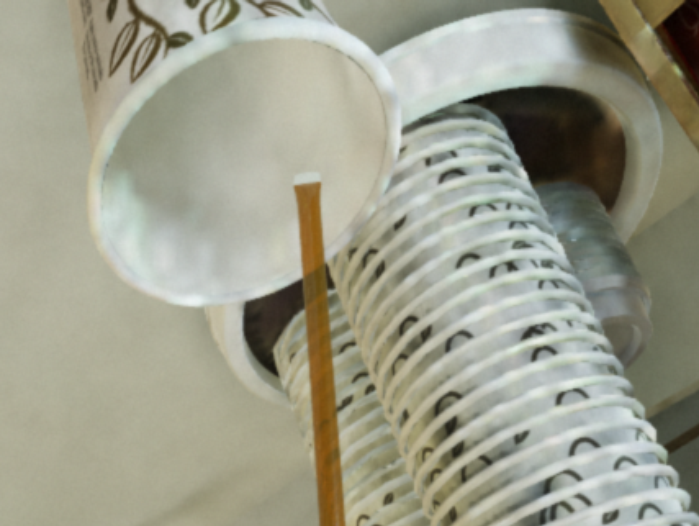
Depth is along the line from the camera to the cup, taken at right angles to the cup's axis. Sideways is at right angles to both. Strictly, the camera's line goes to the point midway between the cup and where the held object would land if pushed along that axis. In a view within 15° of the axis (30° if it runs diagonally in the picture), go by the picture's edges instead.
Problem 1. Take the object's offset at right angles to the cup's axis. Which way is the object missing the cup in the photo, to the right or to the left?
It's missing it to the right.

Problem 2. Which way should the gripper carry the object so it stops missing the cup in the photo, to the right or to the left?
It should carry it to the left.

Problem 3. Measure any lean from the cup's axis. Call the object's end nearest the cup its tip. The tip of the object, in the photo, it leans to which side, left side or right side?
right

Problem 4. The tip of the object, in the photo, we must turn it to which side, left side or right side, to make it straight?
left
